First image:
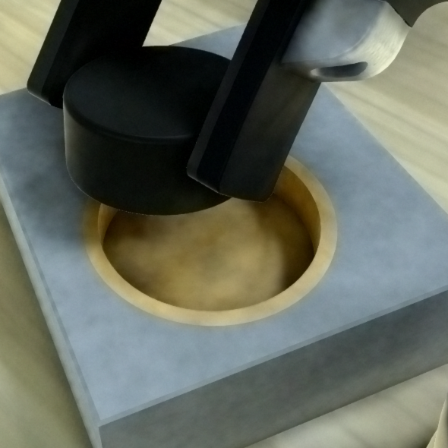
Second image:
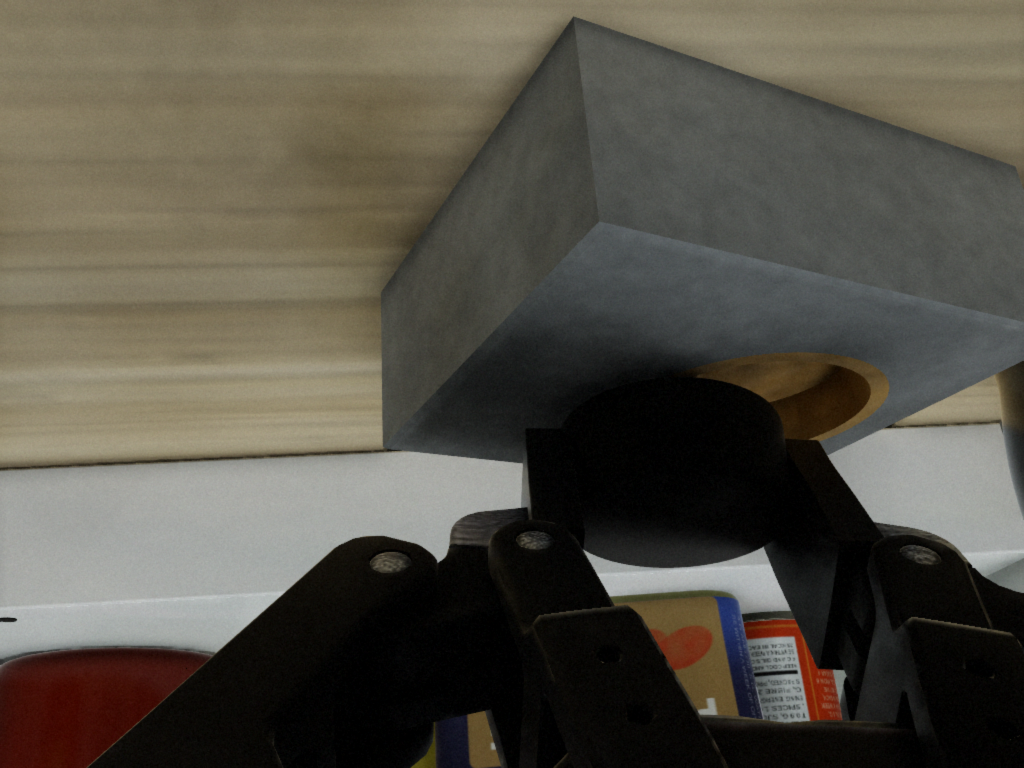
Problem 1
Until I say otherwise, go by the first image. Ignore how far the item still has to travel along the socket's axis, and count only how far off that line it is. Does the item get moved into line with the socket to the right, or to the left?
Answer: right
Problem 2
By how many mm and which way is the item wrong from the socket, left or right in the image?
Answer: 9 mm left
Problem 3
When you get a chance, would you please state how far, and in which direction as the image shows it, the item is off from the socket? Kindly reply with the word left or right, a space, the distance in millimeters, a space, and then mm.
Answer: left 9 mm
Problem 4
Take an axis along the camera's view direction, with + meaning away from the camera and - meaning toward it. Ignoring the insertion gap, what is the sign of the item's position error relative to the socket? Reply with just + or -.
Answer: +
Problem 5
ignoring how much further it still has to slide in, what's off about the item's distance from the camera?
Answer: it's too far
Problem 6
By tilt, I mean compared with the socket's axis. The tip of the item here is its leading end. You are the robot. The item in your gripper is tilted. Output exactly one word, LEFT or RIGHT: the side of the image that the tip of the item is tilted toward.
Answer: LEFT
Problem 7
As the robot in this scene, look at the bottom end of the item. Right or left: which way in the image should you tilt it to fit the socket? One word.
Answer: right
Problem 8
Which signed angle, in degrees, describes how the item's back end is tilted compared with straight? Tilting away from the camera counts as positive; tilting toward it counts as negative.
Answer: +10°
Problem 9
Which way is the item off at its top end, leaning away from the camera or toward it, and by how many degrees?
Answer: Away from the camera, 10°
